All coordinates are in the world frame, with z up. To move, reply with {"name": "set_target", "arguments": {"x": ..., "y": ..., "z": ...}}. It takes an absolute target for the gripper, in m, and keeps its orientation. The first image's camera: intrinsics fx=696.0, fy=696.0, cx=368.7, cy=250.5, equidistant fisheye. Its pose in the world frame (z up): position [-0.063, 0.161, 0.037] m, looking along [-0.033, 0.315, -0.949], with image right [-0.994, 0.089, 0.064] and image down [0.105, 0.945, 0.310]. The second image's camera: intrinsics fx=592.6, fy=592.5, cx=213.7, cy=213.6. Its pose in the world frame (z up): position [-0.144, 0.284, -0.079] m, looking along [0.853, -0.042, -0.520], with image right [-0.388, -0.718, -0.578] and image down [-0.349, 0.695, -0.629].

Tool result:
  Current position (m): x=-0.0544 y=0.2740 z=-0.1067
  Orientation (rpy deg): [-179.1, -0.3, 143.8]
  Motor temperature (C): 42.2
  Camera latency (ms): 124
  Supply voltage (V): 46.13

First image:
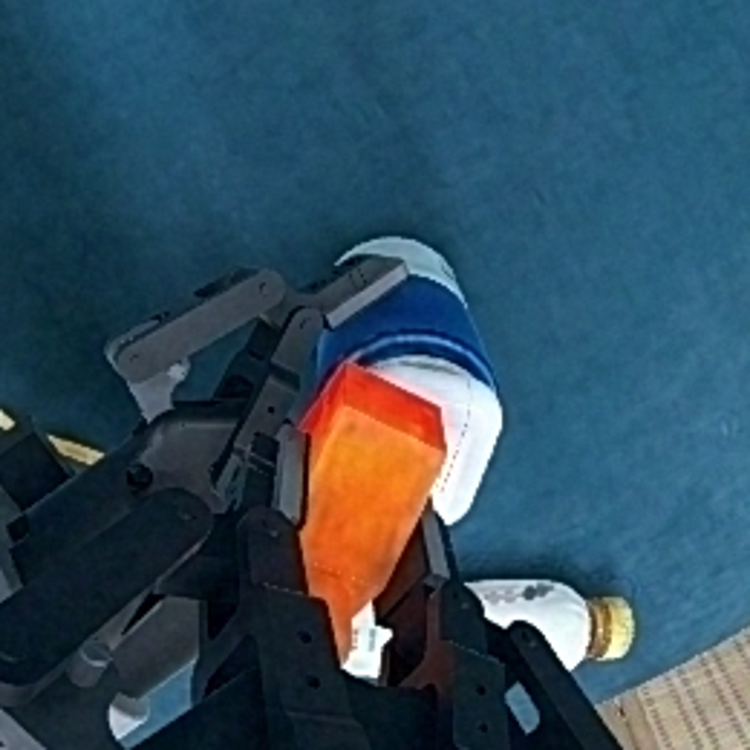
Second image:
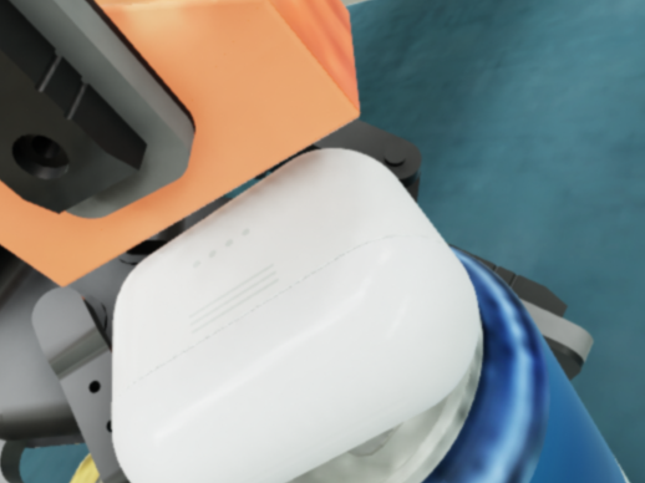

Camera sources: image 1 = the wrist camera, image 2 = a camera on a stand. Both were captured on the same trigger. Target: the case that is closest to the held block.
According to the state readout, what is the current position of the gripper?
x=-0.0544 y=0.2740 z=-0.1067

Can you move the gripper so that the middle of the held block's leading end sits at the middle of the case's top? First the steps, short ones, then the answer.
Now at x=-0.0544 y=0.2740 z=-0.1067
Move by x=-0.0235 y=0.0101 z=-0.0042
x: -0.0544 - 0.0235 = -0.0779
y: 0.2740 + 0.0101 = 0.2841
z: -0.1067 - 0.0042 = -0.1109
Answer: {"name": "set_target", "arguments": {"x": -0.0779, "y": 0.2841, "z": -0.1109}}
